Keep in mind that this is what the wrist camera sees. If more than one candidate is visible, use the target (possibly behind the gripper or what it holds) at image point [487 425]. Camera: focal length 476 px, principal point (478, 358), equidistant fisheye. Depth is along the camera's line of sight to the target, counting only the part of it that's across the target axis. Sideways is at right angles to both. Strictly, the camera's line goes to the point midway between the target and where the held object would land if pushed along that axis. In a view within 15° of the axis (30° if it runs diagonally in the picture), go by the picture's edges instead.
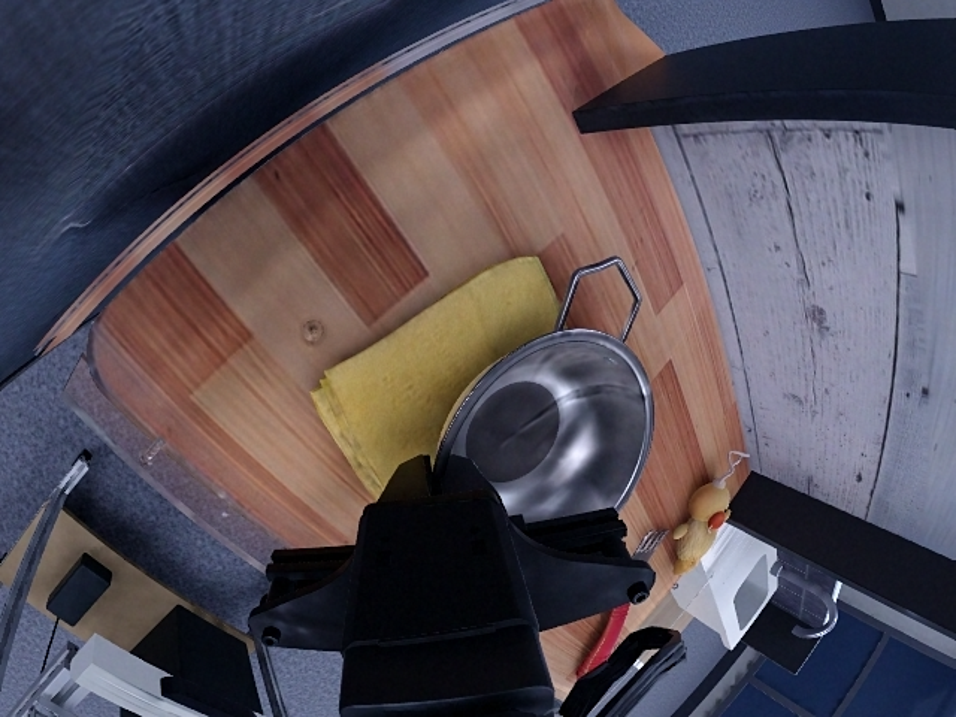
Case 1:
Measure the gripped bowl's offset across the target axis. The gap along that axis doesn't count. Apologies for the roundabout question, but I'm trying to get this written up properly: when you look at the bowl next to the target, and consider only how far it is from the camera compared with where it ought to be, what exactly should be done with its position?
Move it closer to the camera

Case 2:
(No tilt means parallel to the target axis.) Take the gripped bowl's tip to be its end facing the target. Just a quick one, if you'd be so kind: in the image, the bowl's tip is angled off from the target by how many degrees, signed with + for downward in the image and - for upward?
-3.4°
